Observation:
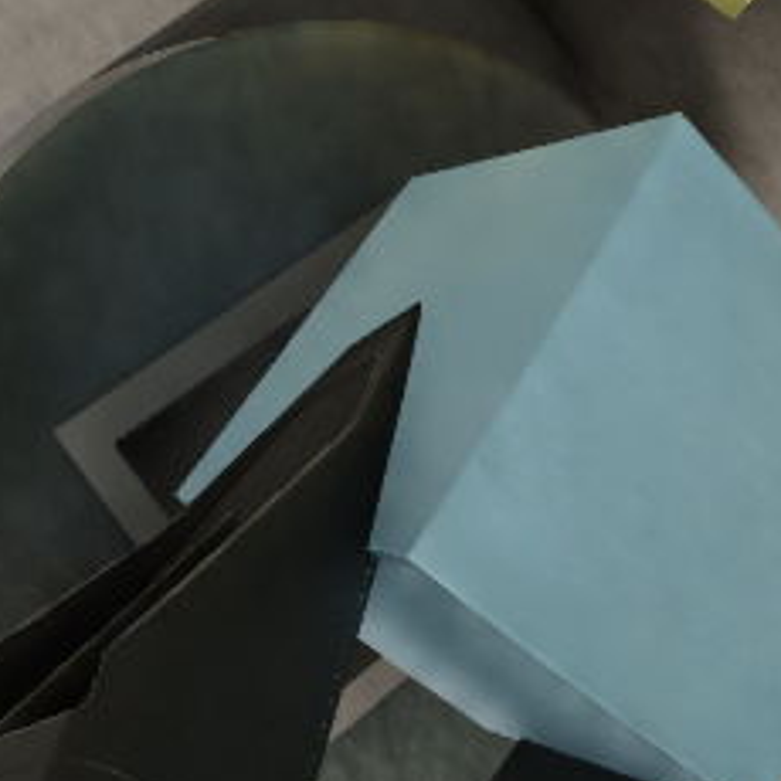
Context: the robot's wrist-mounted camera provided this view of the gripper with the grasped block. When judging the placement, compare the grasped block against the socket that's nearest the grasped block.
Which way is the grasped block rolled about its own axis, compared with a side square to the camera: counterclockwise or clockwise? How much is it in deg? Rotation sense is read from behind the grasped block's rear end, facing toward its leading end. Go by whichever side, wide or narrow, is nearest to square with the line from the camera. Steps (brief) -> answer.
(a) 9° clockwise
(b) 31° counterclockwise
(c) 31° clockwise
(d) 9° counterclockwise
Across its leading end, its midline runs from (337, 624) to (541, 309)
Square to the camera, that would run from (425, 654) to (464, 267)
So it's rolled about 31° clockwise
Answer: c
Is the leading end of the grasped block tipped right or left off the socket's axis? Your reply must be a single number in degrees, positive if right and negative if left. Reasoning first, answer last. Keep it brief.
Leading end at (445, 460)
50 mm back along its center line: (674, 479)
If it were straight, that would be at (636, 556)
The difference has a component of 42.6 px right
At about 6.97 px/mm, that's 42.6 / 6.97 = 6.1 mm
Its rear end leans asin(6.1 / 50) = 7° that way, so its leading end points left
Answer: -7
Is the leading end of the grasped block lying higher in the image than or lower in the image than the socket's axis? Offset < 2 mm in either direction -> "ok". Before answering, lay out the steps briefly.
Leading end at (445, 460), socket at (355, 483)
Gap along the axis ≈ 35.2 mm
Pushed straight in, it lands at (355, 413)
Its miss has a component of 70.4 px up in the image
Scale that way ≈ 5.42 px/mm
Offset = 70.4 / 5.42 = 13.0 mm
Answer: higher
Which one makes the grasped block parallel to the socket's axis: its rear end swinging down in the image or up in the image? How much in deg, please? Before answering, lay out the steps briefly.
Leading end at (445, 460)
50 mm back along its center line: (674, 479)
If it were straight, that would be at (636, 556)
The difference has a component of 65.7 px up in the image
At about 7.88 px/mm, that's 65.7 / 7.88 = 8.3 mm
Its rear end leans asin(8.3 / 50) = 10° that way, so its leading end points down in the image
Answer: down, 10°
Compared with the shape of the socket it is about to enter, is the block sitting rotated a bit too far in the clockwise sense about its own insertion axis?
No
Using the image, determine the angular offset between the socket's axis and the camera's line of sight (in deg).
27°
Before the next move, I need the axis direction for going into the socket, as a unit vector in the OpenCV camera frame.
[-0.46, 0.04, 0.89]
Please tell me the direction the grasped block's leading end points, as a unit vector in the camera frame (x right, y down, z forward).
[-0.56, 0.20, 0.80]
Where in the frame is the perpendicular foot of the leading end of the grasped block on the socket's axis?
(443, 541)
